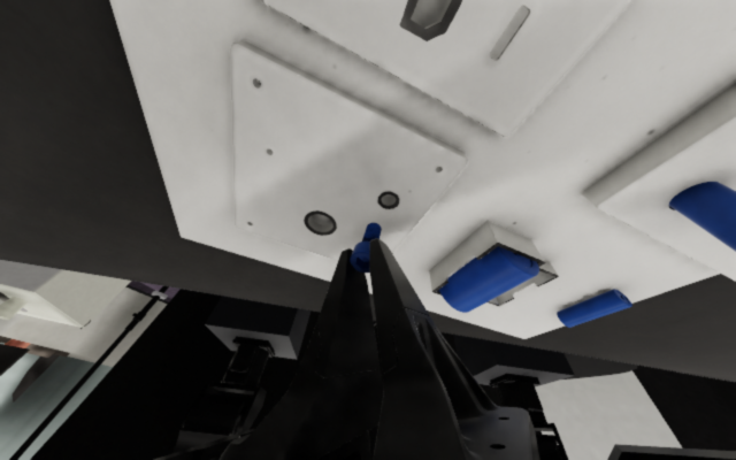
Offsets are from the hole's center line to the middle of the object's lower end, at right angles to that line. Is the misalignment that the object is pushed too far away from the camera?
Yes
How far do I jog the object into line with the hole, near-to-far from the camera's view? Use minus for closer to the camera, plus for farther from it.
-7 mm
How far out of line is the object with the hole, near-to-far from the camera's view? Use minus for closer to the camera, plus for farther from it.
+7 mm
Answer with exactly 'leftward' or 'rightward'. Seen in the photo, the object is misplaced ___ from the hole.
leftward
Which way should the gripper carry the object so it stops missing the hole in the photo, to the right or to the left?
It should carry it to the right.
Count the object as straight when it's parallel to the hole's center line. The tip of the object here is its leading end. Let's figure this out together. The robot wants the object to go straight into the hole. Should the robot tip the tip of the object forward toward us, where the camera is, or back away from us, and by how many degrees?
Forward toward us, 10 degrees.
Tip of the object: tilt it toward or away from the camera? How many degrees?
Toward, 10°
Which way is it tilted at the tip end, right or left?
right
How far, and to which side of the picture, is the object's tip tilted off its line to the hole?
6° to the right
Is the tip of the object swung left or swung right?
It's swung right.
